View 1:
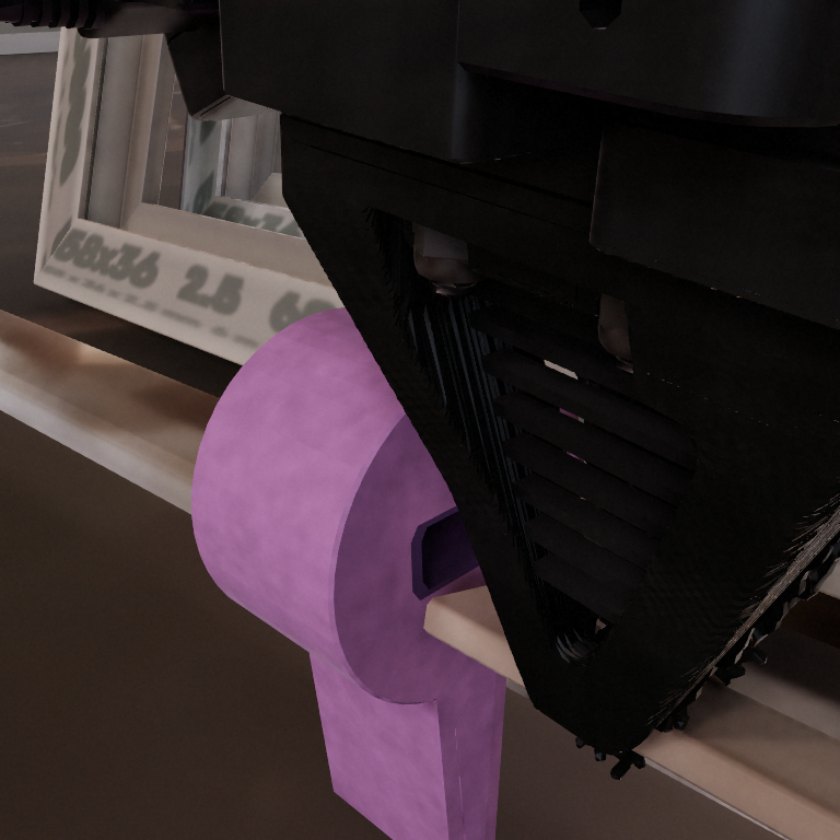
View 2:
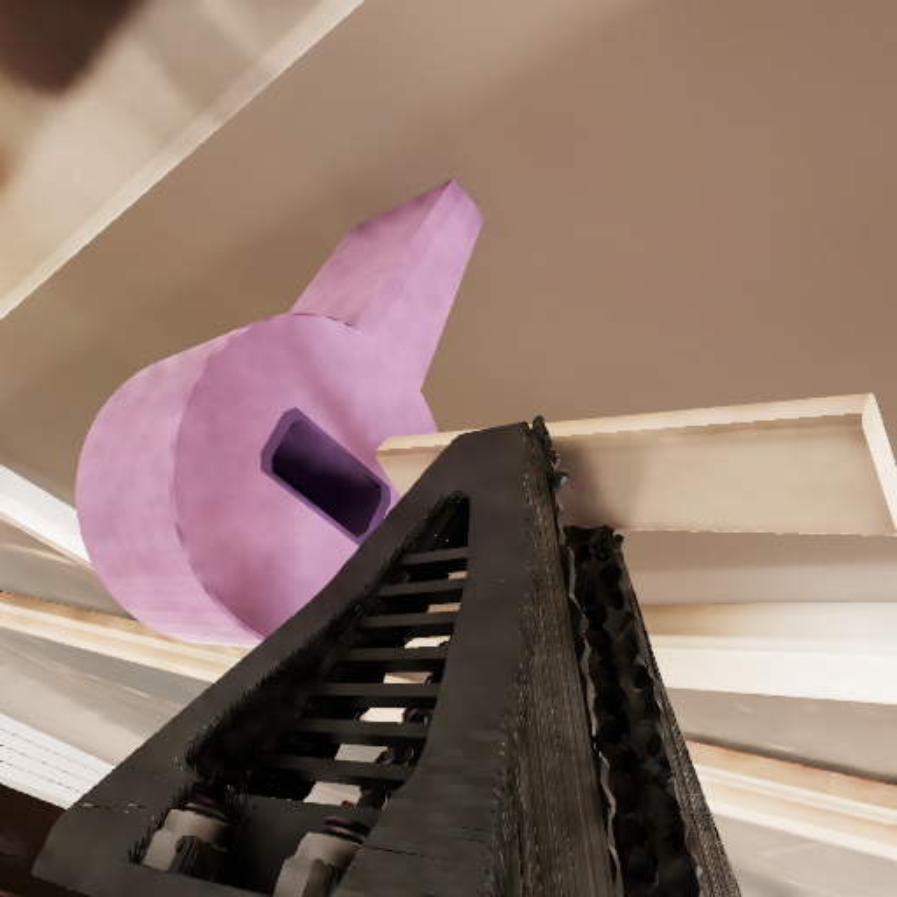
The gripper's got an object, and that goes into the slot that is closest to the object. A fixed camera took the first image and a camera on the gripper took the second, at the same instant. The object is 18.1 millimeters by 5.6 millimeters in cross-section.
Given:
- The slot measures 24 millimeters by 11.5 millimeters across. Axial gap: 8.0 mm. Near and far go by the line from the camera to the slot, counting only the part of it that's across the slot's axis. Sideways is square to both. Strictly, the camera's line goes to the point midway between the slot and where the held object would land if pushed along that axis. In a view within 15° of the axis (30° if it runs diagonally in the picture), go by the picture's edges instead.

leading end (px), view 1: [467, 606]
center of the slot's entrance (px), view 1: [473, 533]
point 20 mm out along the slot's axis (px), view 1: [571, 579]
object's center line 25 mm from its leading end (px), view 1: [596, 673]
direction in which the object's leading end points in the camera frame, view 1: [-0.67, -0.23, 0.70]
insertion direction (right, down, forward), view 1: [-0.70, -0.27, 0.66]
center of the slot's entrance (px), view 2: [329, 479]
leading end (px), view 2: [407, 482]
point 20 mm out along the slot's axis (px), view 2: [404, 468]
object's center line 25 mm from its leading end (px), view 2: [511, 478]
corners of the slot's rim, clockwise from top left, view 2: [296, 414], [385, 489], [362, 541], [266, 467]
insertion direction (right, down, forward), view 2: [-0.71, 0.12, 0.69]
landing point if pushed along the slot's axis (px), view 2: [378, 486]
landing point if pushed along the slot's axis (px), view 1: [431, 586]
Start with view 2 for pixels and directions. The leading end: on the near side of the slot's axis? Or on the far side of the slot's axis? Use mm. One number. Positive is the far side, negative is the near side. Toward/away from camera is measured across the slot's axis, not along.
11
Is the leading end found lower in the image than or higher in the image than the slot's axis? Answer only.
lower
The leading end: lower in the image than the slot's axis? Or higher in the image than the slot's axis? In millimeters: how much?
2 mm lower
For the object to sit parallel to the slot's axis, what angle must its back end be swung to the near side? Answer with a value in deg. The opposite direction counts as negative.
-0.4
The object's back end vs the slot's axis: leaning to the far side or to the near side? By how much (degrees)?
0.4 degrees to the near side
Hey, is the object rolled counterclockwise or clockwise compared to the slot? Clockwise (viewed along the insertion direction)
clockwise
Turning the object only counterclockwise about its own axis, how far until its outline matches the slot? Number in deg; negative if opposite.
15.2
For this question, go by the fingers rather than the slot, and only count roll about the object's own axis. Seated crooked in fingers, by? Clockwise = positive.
+15.9°
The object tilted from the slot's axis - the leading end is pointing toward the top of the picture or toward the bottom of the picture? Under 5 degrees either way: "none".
none
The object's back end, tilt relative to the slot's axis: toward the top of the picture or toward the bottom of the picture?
down
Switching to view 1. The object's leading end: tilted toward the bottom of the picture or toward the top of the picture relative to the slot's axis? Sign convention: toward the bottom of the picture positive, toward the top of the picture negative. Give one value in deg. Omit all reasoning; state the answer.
0.9
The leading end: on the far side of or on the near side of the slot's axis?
near side
